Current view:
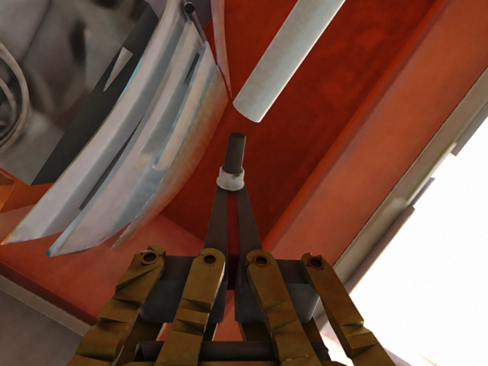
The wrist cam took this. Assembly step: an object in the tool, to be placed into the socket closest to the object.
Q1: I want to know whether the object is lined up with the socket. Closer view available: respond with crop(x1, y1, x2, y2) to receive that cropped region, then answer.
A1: crop(190, 90, 310, 210)
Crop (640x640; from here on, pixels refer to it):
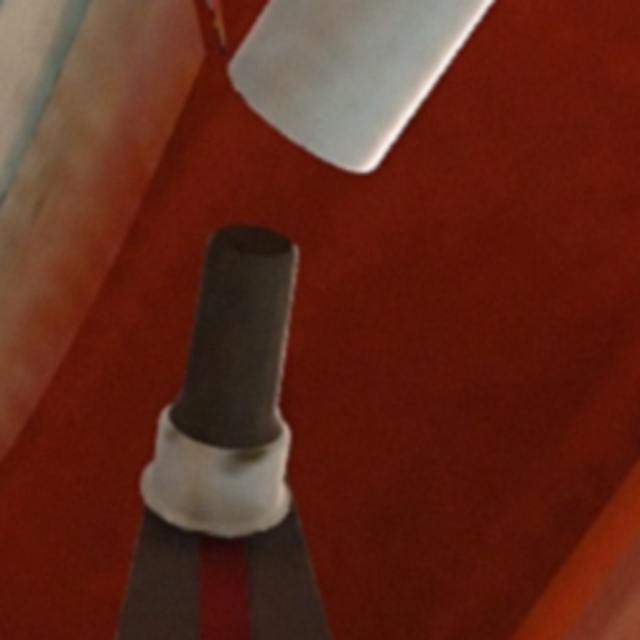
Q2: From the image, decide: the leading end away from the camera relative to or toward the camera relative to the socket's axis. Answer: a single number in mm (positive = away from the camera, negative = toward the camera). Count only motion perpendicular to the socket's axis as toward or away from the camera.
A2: 0.7
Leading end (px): (253, 240)
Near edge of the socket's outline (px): (289, 134)
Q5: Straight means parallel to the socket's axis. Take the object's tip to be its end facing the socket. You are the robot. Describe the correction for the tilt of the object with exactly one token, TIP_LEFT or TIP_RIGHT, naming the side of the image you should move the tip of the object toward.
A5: TIP_RIGHT
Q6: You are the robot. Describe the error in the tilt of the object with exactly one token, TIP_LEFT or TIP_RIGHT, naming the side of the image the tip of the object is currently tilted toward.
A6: TIP_LEFT
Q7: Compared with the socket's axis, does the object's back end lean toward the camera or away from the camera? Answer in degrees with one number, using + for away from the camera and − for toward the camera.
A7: 5
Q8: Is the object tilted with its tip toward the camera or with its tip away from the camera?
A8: It's tilted 5° with its tip toward the camera.
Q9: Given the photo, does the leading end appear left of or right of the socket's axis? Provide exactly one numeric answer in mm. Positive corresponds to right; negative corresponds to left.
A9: 2.4
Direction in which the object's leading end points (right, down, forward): [0.15, -0.84, -0.53]
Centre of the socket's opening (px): (301, 117)
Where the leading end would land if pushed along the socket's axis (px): (326, 132)
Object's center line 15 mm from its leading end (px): (231, 386)
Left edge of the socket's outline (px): (237, 73)
